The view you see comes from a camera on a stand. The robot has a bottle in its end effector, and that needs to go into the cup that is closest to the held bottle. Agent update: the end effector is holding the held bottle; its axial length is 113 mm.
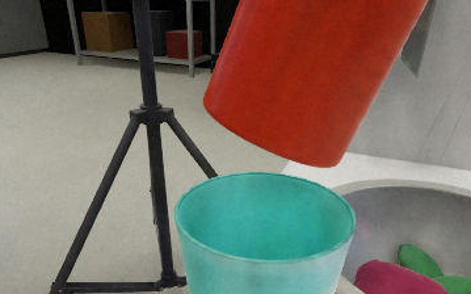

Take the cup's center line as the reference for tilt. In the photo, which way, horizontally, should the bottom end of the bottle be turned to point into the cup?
Right

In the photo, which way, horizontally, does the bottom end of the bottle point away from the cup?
Left

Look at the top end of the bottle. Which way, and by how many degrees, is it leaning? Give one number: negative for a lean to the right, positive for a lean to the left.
-21°

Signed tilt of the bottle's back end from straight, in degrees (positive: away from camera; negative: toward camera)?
+4°
